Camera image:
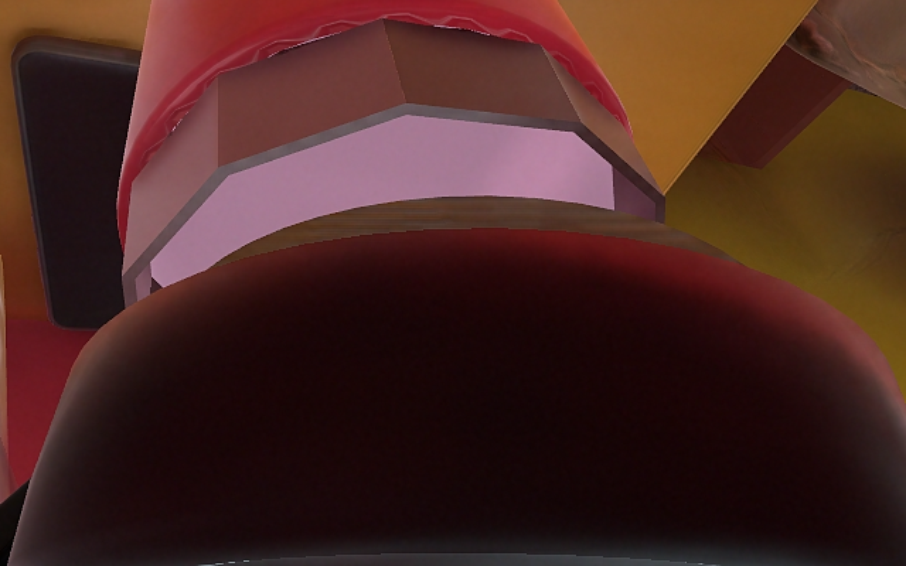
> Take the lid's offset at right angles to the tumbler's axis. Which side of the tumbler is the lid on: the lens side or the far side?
the lens side
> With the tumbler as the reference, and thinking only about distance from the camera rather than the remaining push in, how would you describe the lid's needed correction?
Further from the camera
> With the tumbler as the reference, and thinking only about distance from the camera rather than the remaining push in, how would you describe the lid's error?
Closer to the camera than the target
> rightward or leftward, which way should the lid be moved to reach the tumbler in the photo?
leftward
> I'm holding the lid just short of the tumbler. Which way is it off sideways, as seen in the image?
Right.
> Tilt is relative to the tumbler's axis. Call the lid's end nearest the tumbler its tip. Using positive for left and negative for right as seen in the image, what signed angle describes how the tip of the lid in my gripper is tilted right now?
-14°
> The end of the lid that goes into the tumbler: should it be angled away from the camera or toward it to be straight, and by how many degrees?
Away from the camera, 2°
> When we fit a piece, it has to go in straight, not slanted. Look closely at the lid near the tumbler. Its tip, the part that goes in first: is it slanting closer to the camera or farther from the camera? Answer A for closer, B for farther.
A
